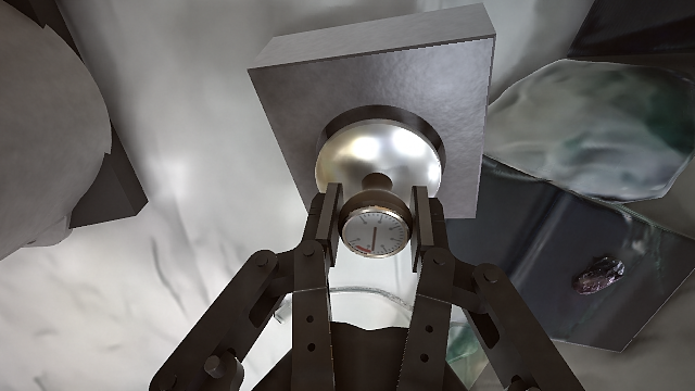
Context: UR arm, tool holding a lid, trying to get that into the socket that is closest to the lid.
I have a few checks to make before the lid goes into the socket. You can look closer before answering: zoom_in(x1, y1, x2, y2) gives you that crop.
zoom_in(250, 30, 520, 300)
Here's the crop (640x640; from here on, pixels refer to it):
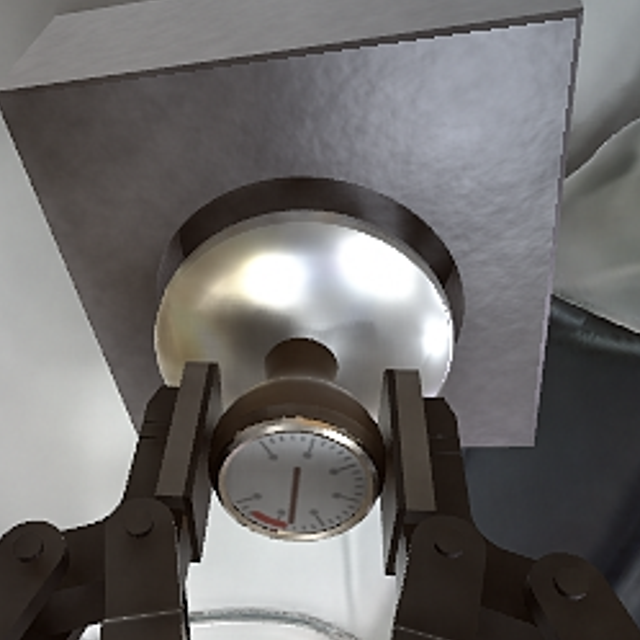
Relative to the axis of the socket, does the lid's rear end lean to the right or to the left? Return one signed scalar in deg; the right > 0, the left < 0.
3
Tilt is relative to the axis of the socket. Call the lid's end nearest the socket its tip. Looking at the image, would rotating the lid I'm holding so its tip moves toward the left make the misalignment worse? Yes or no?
Yes
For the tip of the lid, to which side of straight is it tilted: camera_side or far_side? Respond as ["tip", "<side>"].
["tip", "far_side"]
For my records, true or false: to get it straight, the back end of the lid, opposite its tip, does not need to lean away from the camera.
False
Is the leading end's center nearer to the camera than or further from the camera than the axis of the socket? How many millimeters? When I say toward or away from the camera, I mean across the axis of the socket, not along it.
3.9 mm further
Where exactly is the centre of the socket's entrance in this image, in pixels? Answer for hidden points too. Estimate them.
(305, 314)
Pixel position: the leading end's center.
(301, 347)
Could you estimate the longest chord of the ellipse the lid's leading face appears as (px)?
296
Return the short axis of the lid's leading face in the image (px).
244
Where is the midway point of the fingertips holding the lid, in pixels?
(299, 414)
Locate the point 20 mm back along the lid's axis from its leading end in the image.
(299, 398)
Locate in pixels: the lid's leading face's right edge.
(449, 362)
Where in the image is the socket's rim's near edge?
(324, 177)
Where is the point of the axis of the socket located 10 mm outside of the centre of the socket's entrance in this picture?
(301, 341)
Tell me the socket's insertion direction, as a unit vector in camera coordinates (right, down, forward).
[0.16, -0.71, 0.69]
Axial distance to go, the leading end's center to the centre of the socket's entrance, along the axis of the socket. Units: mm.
8.0 mm
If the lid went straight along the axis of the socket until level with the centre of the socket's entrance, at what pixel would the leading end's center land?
(304, 326)
